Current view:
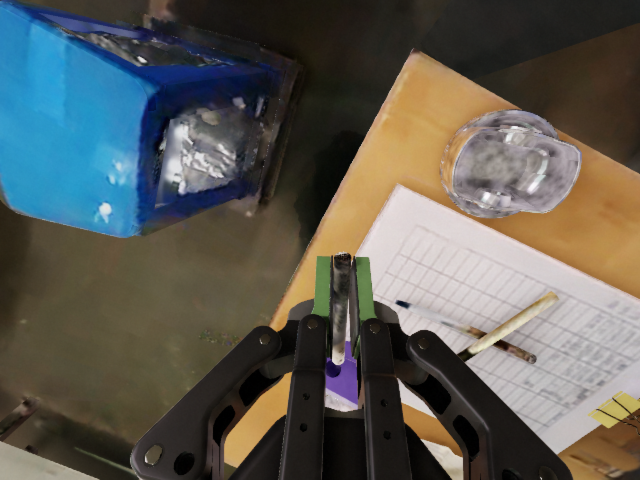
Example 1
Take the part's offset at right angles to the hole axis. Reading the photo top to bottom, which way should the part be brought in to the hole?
Toward the bottom
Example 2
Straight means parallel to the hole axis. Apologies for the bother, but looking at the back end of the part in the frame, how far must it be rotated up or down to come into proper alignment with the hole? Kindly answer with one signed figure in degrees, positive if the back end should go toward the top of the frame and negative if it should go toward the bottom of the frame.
-13.9°
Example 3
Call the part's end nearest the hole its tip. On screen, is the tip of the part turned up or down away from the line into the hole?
down
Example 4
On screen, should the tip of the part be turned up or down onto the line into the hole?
up
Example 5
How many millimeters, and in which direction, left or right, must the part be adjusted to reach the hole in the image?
6 mm, left
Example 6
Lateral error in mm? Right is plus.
6 mm
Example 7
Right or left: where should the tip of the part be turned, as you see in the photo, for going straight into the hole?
right
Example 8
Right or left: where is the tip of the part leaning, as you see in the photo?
left
